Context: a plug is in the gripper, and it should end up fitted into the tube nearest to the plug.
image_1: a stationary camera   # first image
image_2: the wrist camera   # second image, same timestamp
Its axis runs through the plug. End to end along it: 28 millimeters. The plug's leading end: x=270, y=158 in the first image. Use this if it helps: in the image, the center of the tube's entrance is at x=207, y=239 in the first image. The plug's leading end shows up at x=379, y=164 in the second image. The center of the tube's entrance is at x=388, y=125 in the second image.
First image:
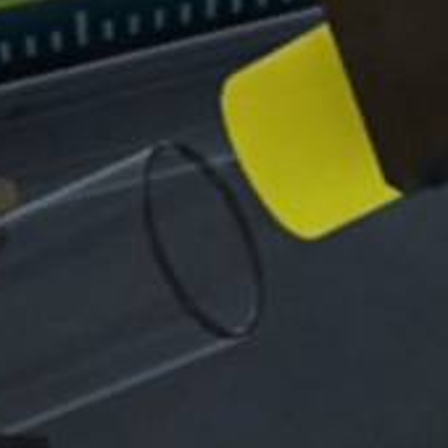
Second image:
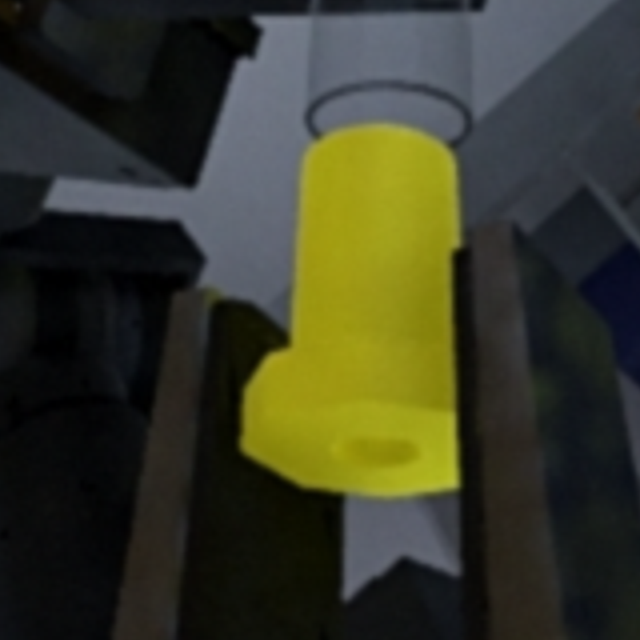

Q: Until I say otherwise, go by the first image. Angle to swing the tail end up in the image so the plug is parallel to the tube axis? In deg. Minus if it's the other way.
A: -3

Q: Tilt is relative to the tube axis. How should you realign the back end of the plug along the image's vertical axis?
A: Tilt it down

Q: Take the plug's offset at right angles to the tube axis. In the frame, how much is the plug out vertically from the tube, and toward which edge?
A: 4.3 mm, toward the top edge

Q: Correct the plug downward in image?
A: Yes

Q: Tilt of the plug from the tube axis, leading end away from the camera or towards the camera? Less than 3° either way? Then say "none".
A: towards

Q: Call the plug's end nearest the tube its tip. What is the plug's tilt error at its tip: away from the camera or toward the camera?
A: The tip is off by 5° toward the camera.

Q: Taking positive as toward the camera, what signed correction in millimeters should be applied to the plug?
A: +3.8 mm

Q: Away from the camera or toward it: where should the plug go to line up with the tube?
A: Toward it
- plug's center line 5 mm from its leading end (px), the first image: x=318, y=133
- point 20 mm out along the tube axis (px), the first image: x=403, y=153
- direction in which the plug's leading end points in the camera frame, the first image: [-0.81, 0.42, 0.41]
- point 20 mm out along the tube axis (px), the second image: x=387, y=308
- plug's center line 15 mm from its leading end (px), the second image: x=377, y=304
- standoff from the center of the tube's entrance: 7.0 mm
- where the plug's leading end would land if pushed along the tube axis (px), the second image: x=380, y=102
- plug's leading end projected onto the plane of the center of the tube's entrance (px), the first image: x=204, y=188
